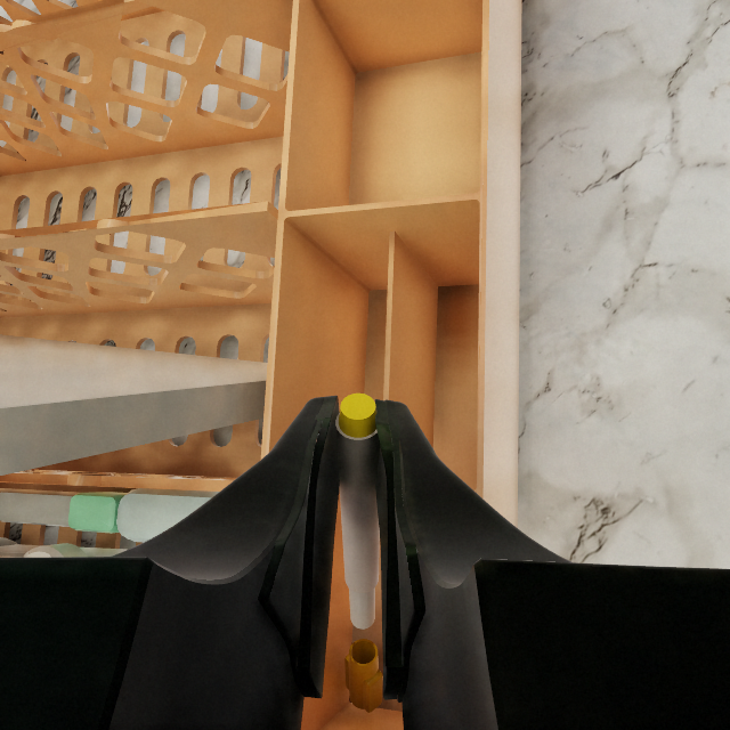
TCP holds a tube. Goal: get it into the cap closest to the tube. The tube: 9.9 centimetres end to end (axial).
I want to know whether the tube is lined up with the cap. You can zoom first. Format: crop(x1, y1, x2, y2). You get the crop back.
crop(250, 520, 440, 710)
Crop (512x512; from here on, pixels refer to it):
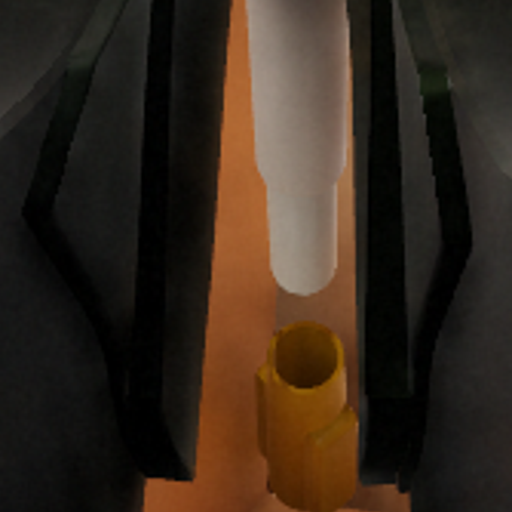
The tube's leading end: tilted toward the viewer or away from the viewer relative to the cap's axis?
away
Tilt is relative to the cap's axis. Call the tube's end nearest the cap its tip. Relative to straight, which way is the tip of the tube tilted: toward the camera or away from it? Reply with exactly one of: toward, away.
away
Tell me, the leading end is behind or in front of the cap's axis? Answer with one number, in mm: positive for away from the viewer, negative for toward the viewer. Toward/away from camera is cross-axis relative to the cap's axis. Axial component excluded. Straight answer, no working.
-3.3
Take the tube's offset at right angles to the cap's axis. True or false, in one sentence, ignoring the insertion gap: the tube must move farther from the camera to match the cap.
True, it must move farther from the camera.
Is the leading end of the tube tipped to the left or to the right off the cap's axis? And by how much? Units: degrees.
0°
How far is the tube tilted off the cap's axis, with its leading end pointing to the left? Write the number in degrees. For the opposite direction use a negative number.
0
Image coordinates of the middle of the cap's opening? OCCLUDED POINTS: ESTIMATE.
[305, 357]
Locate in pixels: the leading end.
[303, 262]
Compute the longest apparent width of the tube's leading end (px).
66
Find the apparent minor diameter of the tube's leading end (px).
64
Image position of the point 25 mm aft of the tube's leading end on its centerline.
[301, 159]
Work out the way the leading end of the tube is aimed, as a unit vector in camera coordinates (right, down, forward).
[0.01, 0.71, 0.71]
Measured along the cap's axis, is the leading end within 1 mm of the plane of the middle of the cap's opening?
no
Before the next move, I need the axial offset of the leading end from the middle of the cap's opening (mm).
25.4
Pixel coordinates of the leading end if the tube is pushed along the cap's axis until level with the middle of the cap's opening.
[304, 382]
